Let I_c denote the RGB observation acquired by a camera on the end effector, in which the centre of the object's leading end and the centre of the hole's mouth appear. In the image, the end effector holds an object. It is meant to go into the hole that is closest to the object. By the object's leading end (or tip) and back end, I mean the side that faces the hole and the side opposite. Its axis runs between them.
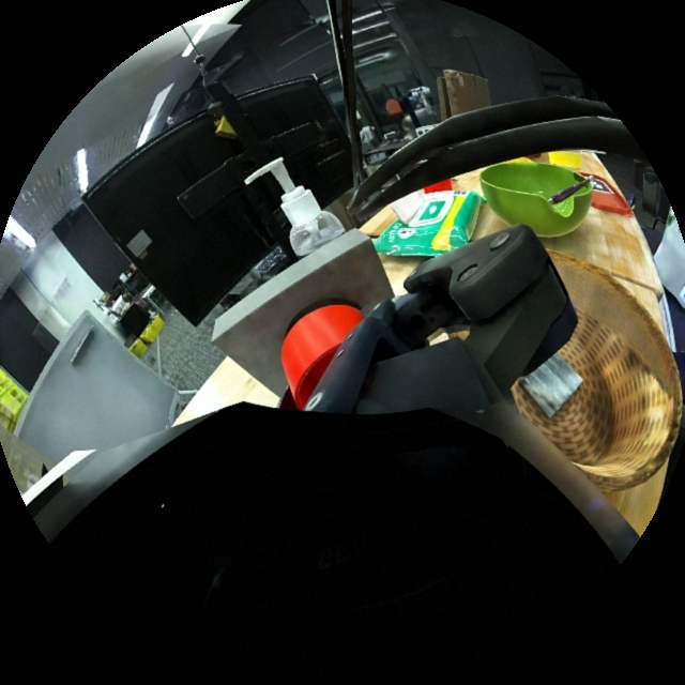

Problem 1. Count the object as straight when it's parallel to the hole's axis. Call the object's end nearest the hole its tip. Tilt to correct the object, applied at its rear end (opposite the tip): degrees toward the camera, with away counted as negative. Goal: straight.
3°
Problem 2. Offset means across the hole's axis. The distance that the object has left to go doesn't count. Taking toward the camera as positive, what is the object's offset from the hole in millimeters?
8.9 mm
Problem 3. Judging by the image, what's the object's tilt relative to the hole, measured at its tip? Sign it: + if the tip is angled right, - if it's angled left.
-6°
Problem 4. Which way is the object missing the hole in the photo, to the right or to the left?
It's missing it to the left.
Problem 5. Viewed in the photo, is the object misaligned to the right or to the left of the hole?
Left
